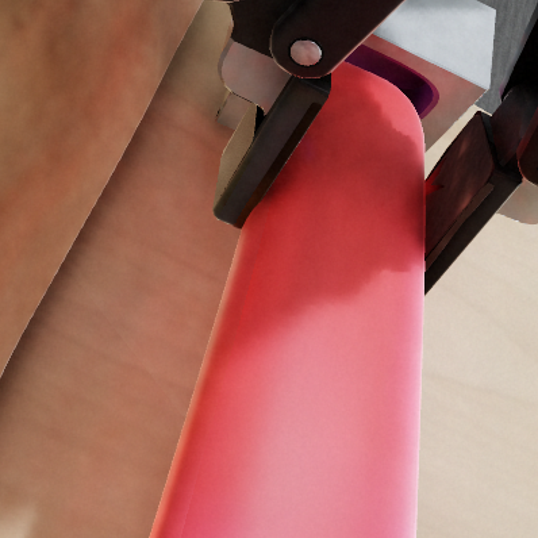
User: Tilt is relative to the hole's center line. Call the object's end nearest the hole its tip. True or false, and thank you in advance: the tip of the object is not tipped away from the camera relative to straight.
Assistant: False
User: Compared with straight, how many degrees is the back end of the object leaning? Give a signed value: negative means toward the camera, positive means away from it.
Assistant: -3°
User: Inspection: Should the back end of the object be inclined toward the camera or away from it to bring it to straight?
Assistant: The back end should be inclined 3° away from the camera.
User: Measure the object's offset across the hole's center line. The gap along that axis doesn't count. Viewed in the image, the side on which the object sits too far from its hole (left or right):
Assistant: Left
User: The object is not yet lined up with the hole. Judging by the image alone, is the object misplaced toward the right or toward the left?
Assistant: Toward the left
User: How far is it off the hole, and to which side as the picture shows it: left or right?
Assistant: 1.8 mm to the left
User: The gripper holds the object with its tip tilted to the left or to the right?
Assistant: The tip is tilted to the left.
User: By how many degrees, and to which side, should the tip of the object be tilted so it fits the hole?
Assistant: 3° to the right
